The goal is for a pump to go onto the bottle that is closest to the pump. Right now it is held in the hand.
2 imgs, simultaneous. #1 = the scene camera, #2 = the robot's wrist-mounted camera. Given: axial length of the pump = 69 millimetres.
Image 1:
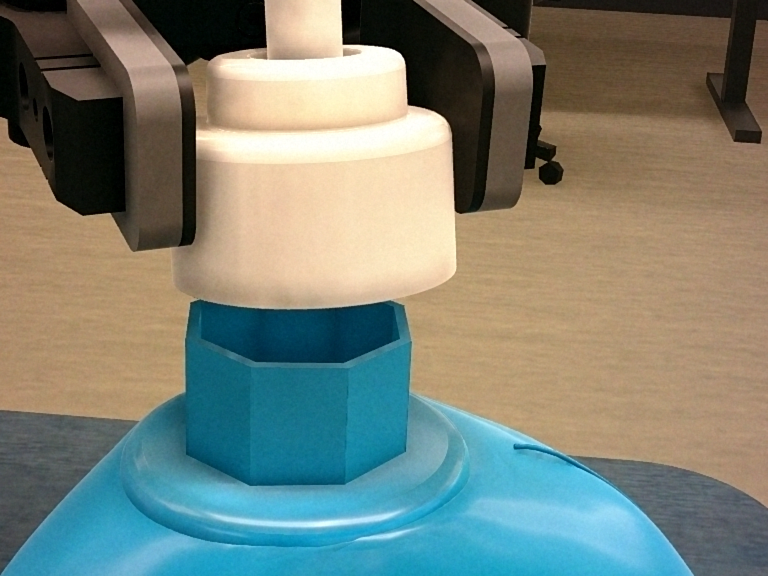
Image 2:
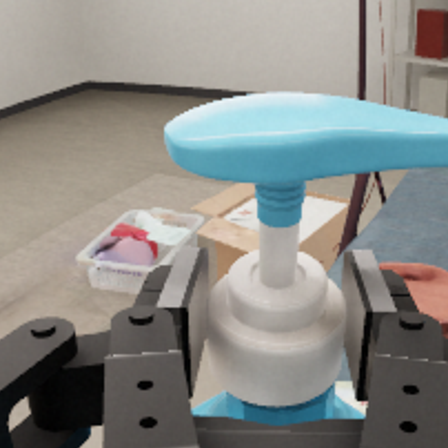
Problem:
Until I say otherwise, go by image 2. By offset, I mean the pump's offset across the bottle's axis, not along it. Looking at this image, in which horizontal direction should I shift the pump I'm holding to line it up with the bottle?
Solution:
To the right.

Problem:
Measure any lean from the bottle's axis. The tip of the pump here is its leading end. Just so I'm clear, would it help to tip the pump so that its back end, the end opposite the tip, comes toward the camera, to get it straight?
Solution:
No

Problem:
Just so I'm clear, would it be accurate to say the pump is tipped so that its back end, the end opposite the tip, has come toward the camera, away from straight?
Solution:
Yes
